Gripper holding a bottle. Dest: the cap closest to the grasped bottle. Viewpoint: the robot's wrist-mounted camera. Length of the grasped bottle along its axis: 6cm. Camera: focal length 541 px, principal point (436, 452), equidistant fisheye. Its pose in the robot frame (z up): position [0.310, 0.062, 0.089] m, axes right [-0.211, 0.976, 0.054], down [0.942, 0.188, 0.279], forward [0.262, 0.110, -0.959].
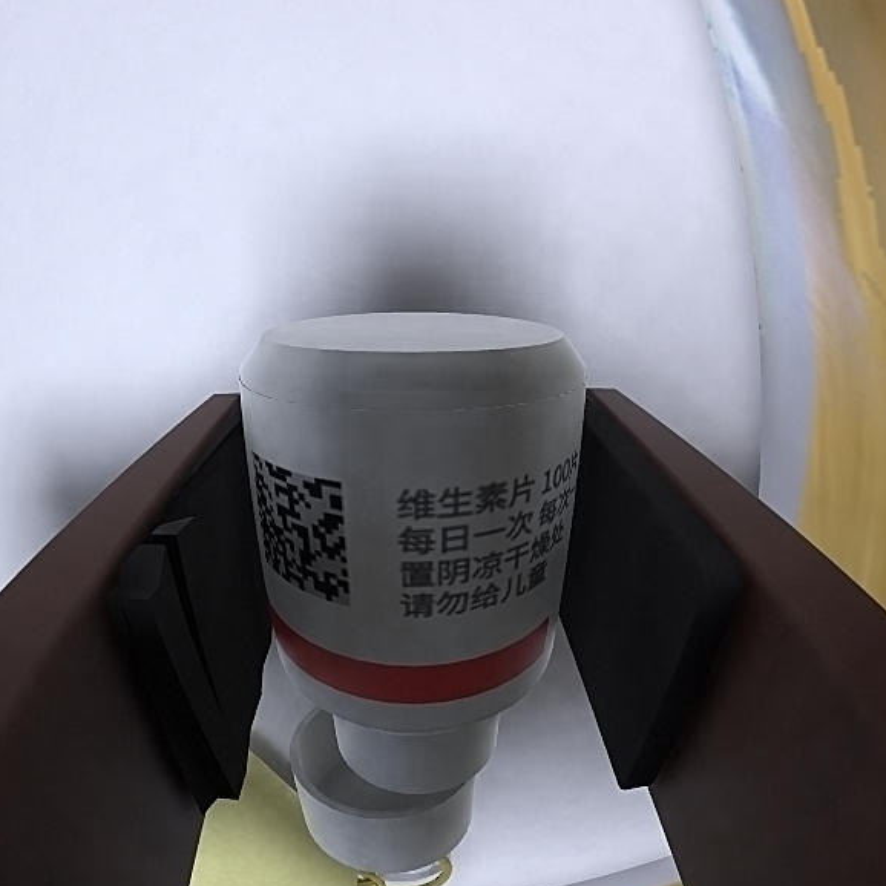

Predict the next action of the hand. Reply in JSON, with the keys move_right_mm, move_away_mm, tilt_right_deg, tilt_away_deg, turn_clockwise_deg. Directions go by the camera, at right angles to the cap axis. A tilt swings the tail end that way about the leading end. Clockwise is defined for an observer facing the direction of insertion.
{"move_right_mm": -5.5, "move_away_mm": 1.2, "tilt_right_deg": 0, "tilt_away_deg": 4, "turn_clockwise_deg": 0}
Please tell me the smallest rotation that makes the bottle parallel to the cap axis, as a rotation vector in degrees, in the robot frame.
[1, -4, 0]
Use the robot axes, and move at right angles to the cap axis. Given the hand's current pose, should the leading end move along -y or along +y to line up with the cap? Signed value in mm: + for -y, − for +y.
5.4
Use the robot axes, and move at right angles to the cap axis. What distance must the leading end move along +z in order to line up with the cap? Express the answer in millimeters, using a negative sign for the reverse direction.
-1.0
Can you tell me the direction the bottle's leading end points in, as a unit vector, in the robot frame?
[0.98, 0.20, -0.07]
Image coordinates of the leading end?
(416, 730)
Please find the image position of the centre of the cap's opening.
(382, 745)
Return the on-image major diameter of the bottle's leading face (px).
159 px
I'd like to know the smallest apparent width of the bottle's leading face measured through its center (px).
117 px
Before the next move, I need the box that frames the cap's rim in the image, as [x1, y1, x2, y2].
[297, 691, 469, 811]
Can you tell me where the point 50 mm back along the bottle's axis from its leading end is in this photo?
(413, 416)
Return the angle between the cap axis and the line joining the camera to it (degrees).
43 degrees
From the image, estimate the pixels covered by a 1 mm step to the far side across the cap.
4.3
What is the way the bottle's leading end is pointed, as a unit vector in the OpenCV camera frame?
[-0.01, 0.94, 0.35]
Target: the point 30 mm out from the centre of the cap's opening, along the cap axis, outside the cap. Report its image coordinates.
(372, 591)
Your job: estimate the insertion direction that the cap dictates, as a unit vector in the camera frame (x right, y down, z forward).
[-0.01, 0.96, 0.28]
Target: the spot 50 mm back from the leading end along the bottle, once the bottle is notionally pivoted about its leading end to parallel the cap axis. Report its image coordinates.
(412, 408)
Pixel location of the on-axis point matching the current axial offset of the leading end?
(381, 726)
